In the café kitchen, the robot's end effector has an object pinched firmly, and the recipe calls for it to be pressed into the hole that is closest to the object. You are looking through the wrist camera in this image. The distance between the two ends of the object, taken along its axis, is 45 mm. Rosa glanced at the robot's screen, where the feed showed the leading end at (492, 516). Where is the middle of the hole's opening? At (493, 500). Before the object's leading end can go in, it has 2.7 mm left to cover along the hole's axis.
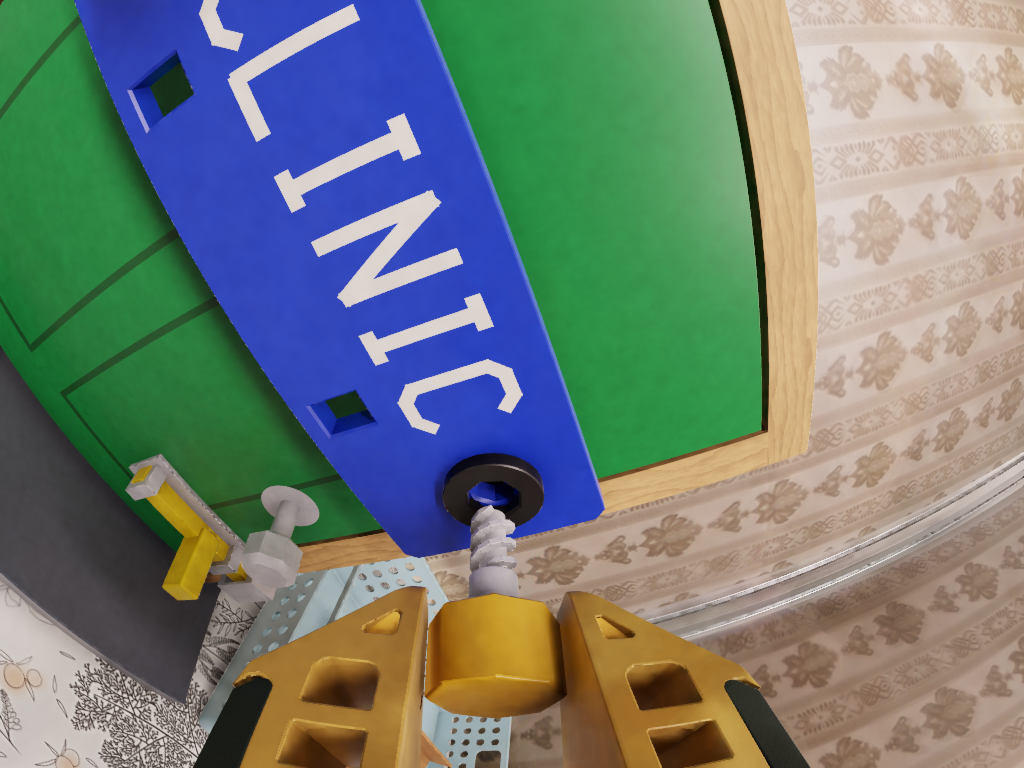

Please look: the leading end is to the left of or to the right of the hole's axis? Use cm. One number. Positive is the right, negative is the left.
-0.02
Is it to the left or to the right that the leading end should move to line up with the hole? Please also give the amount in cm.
0.02 cm right
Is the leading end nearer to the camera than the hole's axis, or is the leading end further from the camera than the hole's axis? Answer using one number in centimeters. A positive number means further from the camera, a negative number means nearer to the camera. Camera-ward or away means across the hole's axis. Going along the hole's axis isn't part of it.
0.27
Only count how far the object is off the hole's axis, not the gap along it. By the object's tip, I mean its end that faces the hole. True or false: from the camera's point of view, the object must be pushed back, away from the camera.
False
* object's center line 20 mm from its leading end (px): (493, 589)
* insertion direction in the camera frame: [-0.03, -0.58, 0.81]
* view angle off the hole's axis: 49°
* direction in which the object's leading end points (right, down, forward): [-0.04, -0.58, 0.82]
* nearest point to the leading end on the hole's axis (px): (493, 509)
